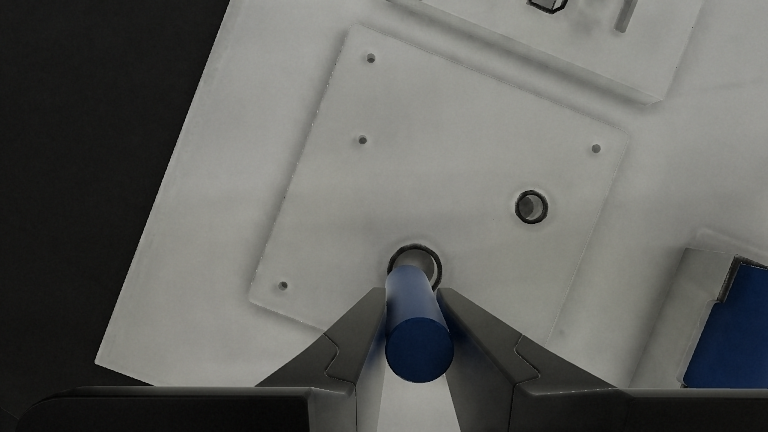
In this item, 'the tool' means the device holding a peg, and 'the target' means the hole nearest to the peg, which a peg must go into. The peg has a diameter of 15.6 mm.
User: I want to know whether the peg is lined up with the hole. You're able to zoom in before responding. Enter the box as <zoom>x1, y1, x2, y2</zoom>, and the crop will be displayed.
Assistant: <zoom>300, 170, 470, 340</zoom>
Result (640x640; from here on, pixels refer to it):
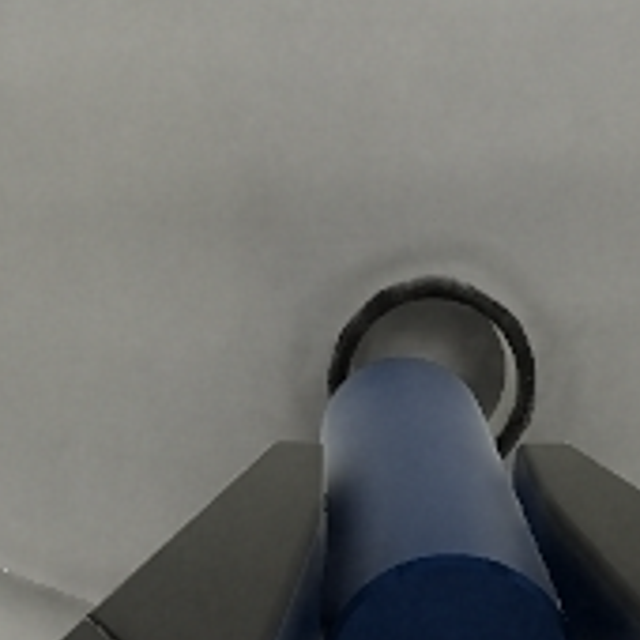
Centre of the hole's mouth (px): [433, 383]
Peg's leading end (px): [403, 435]
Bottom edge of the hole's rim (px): [432, 469]
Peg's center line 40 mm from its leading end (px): [438, 617]
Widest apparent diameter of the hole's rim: 172 px
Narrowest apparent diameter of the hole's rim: 168 px
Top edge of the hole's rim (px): [433, 298]
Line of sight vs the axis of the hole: 12 degrees
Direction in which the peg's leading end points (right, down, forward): [0.01, -0.11, 0.99]
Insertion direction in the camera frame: [-0.02, -0.03, 1.00]
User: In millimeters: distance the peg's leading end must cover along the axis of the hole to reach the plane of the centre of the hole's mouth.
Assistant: Unclear when looking along the axis: roughly 0 to 7 mm. A side view would settle it.
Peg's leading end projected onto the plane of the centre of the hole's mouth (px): [399, 424]
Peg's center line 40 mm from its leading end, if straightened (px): [451, 571]
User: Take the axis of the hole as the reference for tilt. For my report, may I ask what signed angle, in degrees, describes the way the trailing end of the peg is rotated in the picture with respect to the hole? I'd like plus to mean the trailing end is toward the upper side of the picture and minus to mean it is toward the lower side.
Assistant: -4°
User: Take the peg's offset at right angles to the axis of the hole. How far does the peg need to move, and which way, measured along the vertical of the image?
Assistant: 4.0 mm toward the top
